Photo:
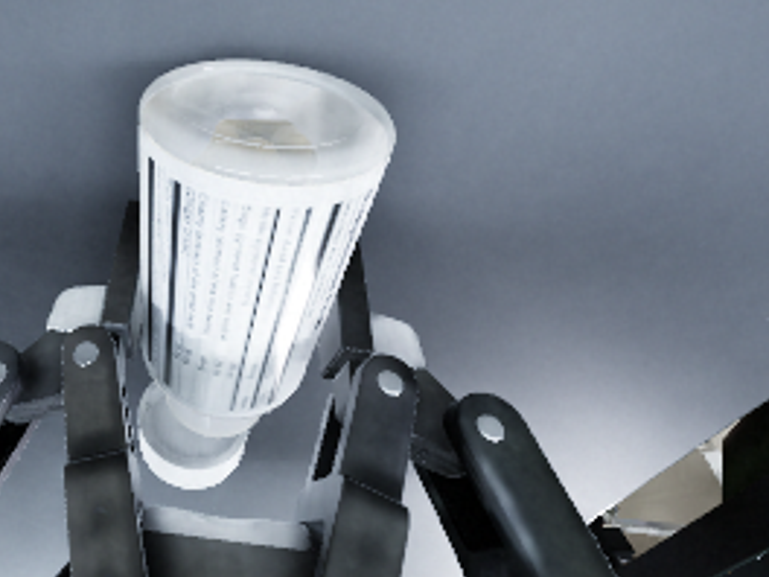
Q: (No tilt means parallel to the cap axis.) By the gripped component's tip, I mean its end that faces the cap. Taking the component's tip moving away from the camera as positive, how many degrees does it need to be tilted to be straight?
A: -4°
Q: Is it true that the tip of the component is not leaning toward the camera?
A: Yes
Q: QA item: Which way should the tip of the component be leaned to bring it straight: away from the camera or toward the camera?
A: The tip should be leaned 4° toward the camera.
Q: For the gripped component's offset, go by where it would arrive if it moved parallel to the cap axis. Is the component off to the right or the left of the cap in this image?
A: The right
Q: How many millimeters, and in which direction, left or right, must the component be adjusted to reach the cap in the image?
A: 6.1 mm, left
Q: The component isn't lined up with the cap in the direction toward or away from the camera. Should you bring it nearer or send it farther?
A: Nearer
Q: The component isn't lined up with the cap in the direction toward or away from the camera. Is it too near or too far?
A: Too far
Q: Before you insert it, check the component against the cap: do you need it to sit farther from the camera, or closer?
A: Closer
